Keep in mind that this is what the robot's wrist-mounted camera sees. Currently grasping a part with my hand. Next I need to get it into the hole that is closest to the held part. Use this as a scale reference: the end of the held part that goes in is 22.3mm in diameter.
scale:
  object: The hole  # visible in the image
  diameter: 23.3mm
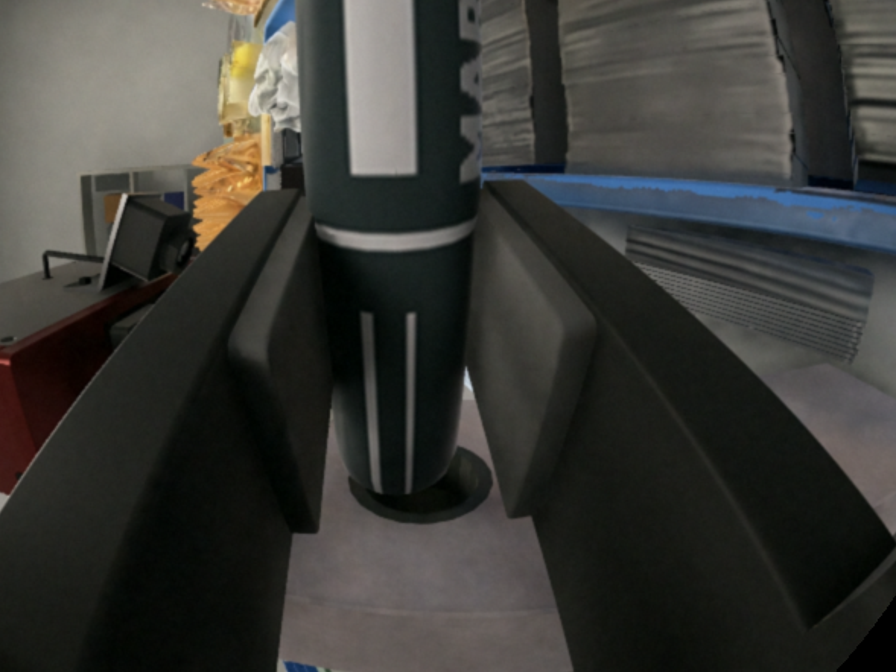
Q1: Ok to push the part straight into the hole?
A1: Not yet. Tilt the part's back end 15 degrees further from the camera, pivoting on its leading end. Move the part 4.7 mm to the right and 2.1 mm further from the camera. Then slide it straight in.
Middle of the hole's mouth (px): (420, 476)
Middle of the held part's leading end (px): (396, 452)
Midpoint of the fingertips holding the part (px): (396, 273)
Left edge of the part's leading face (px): (341, 450)
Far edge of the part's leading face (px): (398, 415)
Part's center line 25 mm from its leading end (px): (395, 347)
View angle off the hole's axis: 53 degrees
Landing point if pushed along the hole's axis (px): (397, 482)
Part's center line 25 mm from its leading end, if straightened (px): (395, 330)
